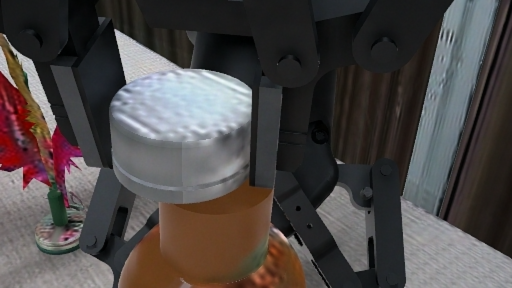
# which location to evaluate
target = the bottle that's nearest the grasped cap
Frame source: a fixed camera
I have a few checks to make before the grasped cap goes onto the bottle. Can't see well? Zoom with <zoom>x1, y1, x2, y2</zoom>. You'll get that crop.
<zoom>60, 0, 340, 280</zoom>
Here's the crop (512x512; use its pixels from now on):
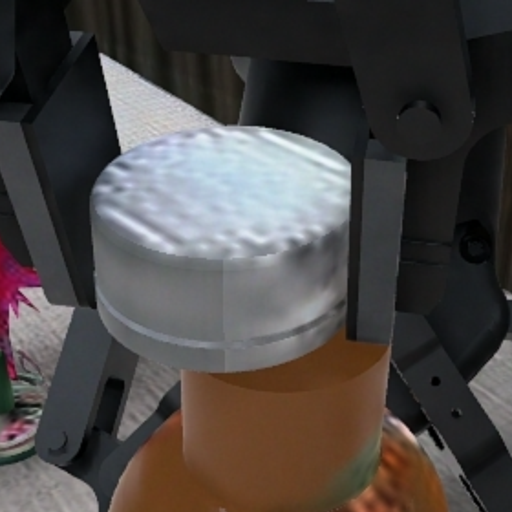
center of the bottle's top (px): (286, 324)
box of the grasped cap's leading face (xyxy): [97, 218, 359, 373]
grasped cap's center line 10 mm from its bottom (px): (227, 233)
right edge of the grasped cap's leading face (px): (358, 283)
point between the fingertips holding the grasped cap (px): (231, 260)
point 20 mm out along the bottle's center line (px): (286, 213)
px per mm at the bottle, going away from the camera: 3.6
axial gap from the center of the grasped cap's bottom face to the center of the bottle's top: 5.8 mm
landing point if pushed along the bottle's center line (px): (231, 317)
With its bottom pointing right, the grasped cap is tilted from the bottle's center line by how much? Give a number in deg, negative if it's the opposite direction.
0
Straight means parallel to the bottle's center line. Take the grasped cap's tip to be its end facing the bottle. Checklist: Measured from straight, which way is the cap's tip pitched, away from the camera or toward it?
The tip is pitched 4° away from the camera.
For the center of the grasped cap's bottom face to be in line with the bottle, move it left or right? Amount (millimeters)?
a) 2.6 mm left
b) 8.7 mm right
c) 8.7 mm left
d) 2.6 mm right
b
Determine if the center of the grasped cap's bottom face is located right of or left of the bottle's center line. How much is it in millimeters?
8.7 mm left
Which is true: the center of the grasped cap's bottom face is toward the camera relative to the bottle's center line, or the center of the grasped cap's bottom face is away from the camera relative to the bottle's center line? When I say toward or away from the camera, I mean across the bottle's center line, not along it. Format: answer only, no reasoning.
away
